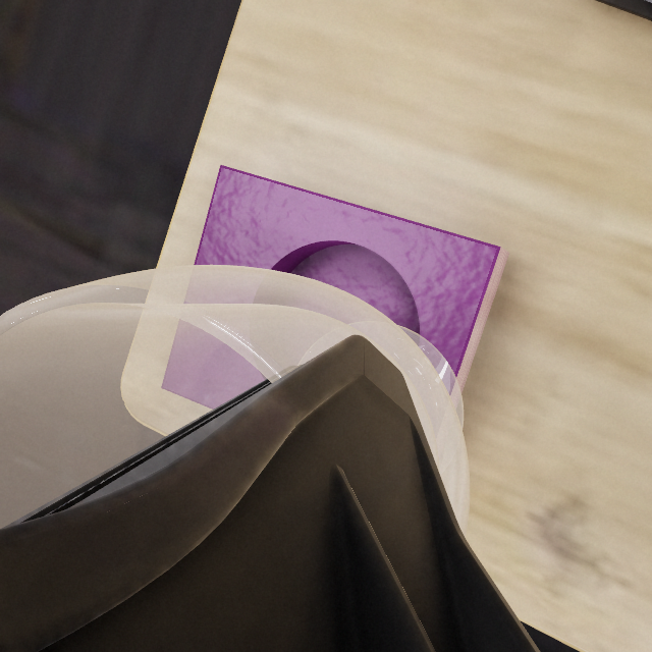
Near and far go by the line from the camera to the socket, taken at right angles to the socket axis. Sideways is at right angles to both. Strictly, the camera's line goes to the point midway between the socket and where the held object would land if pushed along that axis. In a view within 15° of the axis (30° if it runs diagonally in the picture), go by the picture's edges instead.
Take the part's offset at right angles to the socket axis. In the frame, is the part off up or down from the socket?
down
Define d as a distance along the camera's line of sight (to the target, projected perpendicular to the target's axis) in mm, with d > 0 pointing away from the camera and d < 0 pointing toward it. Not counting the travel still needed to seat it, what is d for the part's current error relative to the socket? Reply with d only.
-4.8
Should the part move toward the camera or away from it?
away
